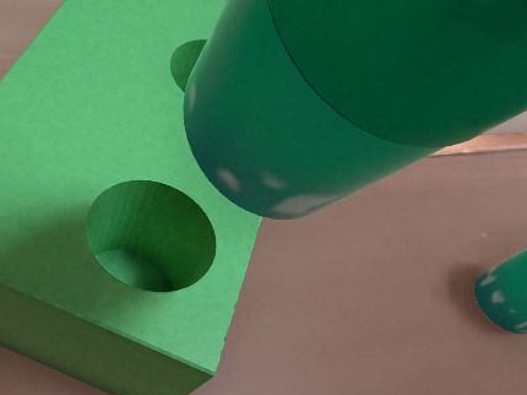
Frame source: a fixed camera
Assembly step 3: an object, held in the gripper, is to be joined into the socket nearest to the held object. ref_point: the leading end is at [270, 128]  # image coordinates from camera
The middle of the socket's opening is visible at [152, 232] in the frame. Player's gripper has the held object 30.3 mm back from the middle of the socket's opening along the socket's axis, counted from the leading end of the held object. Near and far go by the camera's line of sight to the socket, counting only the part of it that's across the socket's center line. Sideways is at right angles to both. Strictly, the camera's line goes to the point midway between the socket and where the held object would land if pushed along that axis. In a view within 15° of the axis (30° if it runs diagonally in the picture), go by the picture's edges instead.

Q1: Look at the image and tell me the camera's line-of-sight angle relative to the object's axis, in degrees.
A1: 46

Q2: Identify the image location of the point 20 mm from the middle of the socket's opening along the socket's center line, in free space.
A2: [188, 148]

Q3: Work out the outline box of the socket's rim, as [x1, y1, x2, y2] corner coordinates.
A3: [85, 180, 216, 292]

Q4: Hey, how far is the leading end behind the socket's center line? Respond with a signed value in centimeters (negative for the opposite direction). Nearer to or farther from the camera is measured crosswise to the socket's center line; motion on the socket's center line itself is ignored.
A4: -0.35

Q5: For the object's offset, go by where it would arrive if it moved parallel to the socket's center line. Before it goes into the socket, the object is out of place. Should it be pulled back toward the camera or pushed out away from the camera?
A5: Pushed out

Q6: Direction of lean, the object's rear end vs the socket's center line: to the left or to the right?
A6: right

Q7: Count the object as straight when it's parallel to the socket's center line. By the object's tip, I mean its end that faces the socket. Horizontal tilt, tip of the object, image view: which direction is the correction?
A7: Right

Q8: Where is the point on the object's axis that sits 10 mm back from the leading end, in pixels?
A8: [333, 65]

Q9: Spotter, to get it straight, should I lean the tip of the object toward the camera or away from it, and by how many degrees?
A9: Toward the camera, 14°

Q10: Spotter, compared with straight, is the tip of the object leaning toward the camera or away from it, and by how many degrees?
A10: Away from the camera, 14°

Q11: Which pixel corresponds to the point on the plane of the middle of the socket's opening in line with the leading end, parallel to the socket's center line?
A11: [184, 265]

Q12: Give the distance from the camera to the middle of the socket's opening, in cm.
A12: 8.3 cm

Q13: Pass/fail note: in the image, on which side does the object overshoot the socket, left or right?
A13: Right

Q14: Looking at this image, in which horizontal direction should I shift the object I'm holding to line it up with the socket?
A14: To the left.
